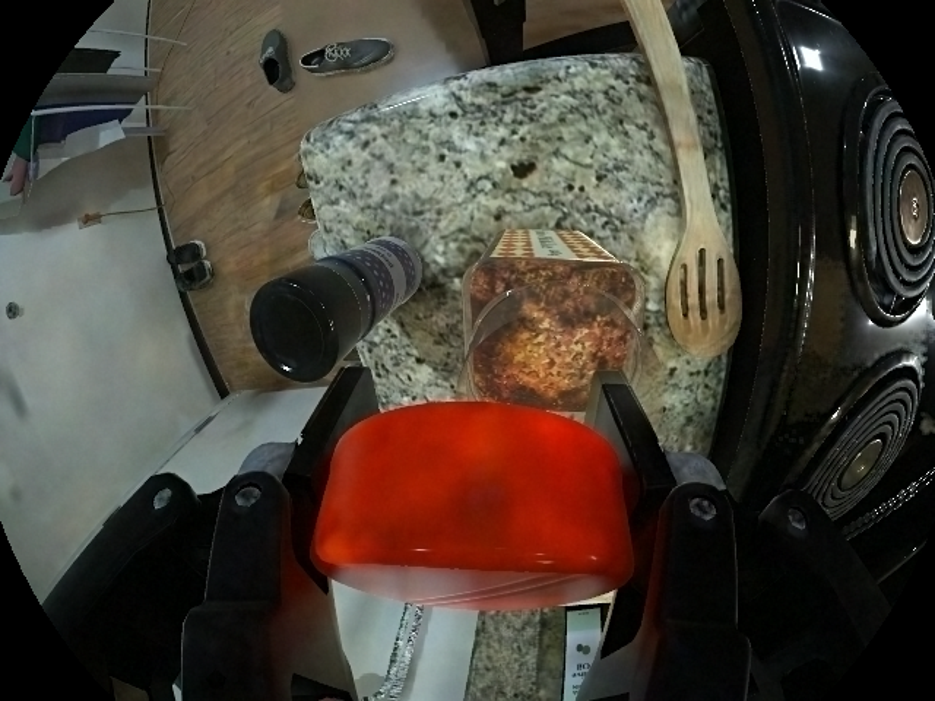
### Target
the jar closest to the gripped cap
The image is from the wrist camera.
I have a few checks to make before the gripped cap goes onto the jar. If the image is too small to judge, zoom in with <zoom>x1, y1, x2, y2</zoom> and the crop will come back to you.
<zoom>210, 141, 770, 701</zoom>
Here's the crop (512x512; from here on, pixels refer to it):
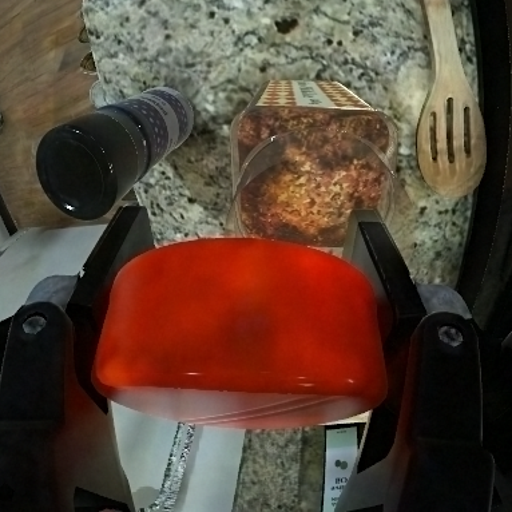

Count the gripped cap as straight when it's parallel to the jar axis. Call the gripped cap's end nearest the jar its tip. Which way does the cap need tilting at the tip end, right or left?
Right

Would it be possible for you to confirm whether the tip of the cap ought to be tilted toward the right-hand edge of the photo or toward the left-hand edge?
It ought to be tilted toward the right-hand edge.

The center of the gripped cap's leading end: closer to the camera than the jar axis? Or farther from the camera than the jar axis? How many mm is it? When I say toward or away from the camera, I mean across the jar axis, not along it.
5.7 mm farther

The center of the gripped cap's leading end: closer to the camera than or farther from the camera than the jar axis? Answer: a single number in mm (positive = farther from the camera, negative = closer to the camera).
5.7

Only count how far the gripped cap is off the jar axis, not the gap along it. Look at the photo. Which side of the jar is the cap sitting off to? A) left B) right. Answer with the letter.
A

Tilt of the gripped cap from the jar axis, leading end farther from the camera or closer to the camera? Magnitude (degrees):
15° closer

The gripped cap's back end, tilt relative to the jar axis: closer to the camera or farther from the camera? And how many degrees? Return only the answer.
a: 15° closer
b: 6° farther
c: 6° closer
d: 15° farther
d
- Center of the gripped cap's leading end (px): (242, 318)
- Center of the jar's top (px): (322, 249)
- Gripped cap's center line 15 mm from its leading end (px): (239, 383)
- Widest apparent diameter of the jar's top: 195 px
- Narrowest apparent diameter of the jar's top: 161 px
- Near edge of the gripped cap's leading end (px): (228, 233)
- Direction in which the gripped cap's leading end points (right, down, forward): [0.06, -0.66, 0.75]
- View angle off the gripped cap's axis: 64°
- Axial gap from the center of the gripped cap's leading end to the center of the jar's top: 18.8 mm
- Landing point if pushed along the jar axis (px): (251, 265)
